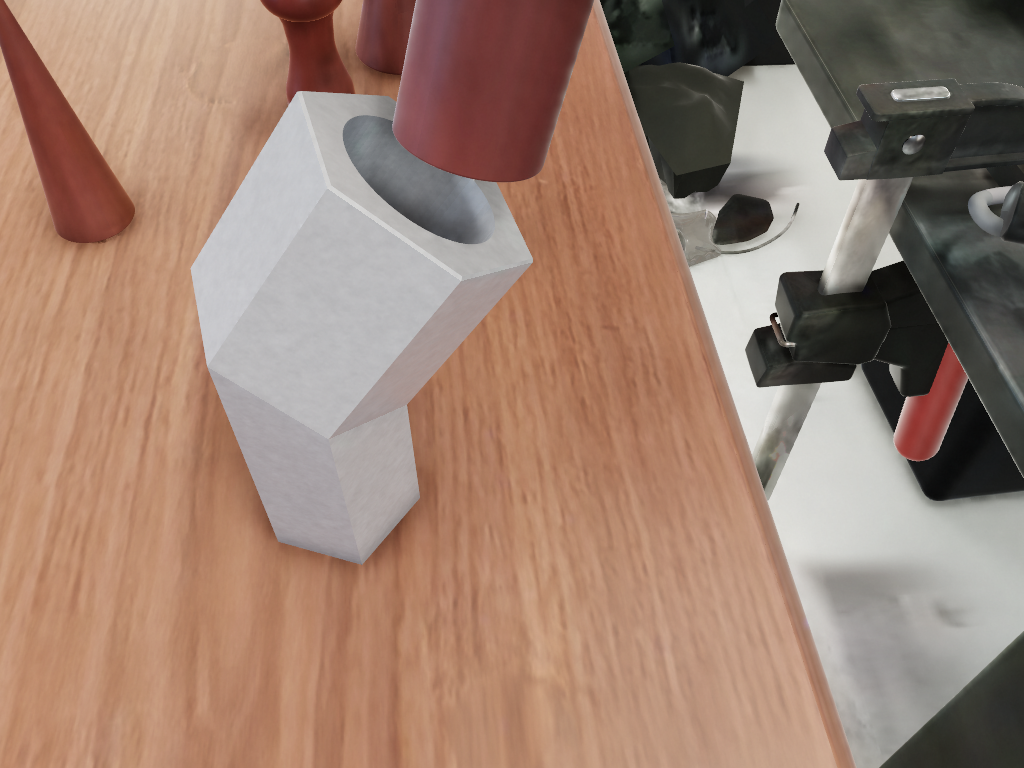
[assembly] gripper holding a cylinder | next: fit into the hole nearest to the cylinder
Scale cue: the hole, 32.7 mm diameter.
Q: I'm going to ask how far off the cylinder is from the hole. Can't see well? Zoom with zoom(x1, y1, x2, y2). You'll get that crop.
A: zoom(220, 0, 690, 470)
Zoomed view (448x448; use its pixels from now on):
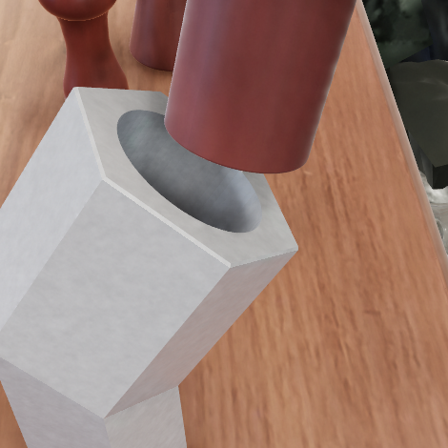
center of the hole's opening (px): (192, 170)
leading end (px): (237, 138)
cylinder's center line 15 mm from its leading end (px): (257, 57)
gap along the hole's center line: 11.5 mm
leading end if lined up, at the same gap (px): (226, 124)
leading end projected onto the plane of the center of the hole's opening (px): (202, 183)
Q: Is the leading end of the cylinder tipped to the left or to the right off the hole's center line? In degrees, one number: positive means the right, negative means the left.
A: 22
